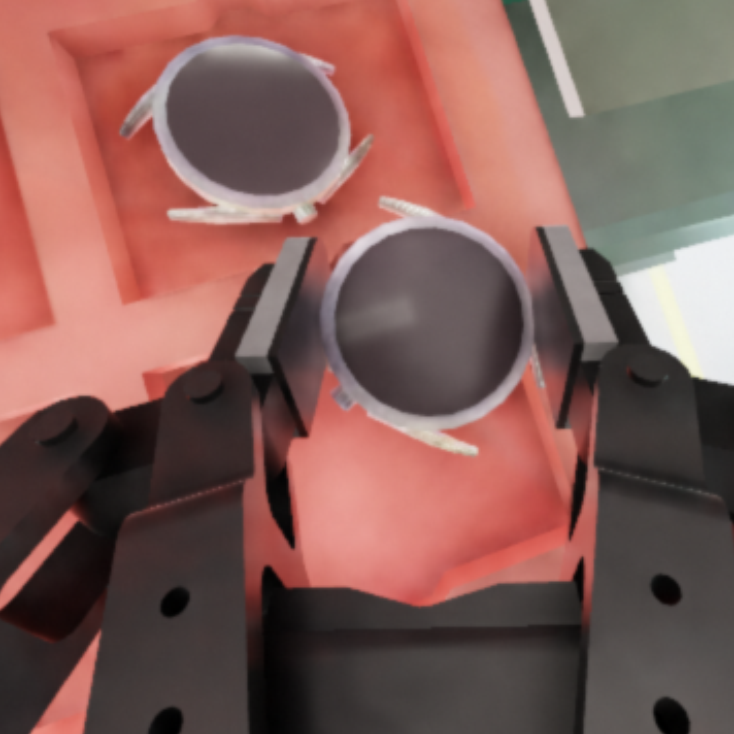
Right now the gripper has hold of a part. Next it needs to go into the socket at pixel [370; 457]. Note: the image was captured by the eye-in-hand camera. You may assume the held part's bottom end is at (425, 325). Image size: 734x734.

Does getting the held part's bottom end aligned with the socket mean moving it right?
no

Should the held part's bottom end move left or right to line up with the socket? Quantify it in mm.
12.5 mm left

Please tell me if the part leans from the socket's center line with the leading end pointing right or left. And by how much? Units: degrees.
2 degrees left

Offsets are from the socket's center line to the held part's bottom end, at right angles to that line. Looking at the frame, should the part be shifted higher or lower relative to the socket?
Lower

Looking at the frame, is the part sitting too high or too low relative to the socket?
Too high

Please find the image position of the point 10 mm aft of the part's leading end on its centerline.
(431, 320)

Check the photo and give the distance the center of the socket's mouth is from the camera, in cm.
12.1 cm

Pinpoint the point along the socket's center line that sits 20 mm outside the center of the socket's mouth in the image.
(367, 474)

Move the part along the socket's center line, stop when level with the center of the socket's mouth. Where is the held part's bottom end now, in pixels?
(421, 330)
